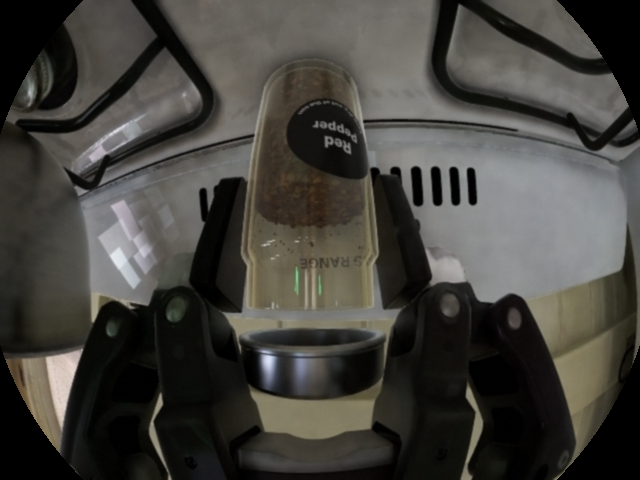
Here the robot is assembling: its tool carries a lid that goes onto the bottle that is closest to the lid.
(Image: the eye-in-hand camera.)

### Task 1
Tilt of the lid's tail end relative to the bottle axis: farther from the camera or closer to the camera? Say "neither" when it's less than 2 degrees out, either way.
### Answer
neither
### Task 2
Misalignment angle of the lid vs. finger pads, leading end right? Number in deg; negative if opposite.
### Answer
0
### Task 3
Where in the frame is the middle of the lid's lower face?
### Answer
(312, 334)
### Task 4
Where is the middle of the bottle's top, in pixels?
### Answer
(310, 308)
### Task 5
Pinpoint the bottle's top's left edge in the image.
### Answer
(248, 307)
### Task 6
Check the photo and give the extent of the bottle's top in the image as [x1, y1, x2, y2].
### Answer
[247, 306, 374, 311]
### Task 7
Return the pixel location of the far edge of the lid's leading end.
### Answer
(312, 327)
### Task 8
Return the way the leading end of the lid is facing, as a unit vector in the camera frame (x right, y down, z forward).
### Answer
[-0.02, -0.96, 0.27]
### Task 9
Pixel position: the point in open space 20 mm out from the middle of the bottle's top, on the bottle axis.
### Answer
(311, 370)
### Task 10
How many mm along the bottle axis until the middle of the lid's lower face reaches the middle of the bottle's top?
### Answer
8 mm
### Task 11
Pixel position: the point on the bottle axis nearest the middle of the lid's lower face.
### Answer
(310, 335)
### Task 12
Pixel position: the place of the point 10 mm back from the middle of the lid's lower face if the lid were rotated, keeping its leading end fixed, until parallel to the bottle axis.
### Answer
(312, 364)
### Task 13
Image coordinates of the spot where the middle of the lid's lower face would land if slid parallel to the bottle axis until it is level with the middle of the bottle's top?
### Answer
(311, 308)
